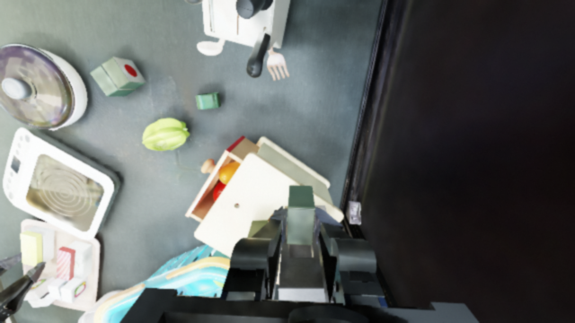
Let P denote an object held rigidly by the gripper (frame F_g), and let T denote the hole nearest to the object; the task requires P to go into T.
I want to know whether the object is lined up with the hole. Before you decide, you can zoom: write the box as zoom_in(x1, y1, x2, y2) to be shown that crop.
zoom_in(260, 170, 370, 280)
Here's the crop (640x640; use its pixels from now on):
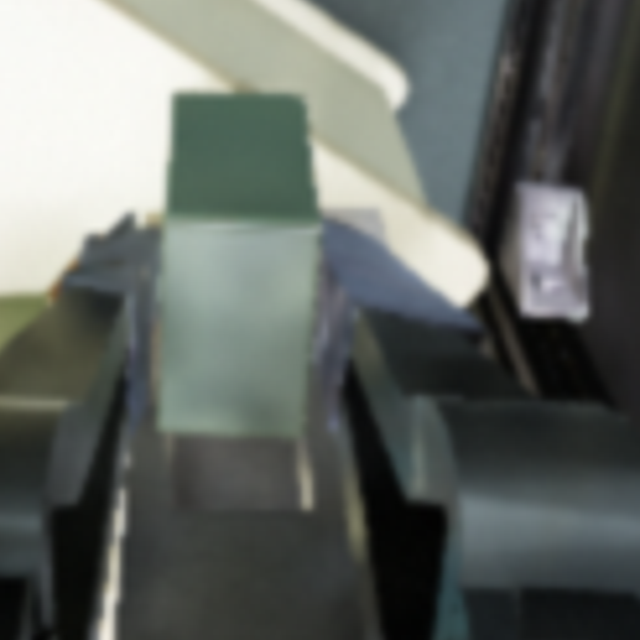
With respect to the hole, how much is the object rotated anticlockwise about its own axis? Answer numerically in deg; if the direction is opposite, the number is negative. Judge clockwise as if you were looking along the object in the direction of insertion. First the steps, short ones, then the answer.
Across its leading end, its midline runs from (163, 350) to (297, 356)
Matched to the hole, that would run from (163, 350) to (297, 355)
So it's rolled about 1° clockwise
Answer: -1
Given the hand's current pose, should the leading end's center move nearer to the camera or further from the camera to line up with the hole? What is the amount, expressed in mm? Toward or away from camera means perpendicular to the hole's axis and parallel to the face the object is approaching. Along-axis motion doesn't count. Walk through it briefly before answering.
Leading end at (230, 353), hole at (235, 423)
Gap along the axis ≈ 19.0 mm
Pushed straight in, it lands at (231, 452)
Its miss has a component of 28.7 px nearer to the camera
Scale that way ≈ 4.16 px/mm
Offset = 28.7 / 4.16 = 6.9 mm
Answer: further, 6.9 mm
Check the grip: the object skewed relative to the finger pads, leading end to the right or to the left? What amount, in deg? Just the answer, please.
0°
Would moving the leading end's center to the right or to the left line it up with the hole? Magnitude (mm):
right, 0.6 mm
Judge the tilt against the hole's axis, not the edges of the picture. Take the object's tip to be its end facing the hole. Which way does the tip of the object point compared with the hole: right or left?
Left
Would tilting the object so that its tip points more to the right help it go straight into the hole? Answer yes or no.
yes
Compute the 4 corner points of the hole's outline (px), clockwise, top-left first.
(168, 352), (295, 351), (314, 508), (163, 510)
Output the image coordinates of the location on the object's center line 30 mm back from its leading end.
(238, 190)
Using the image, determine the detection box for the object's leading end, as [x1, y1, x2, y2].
[157, 276, 304, 444]
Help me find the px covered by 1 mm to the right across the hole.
6.0
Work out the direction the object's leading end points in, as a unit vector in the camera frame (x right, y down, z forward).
[-0.02, 0.93, 0.38]
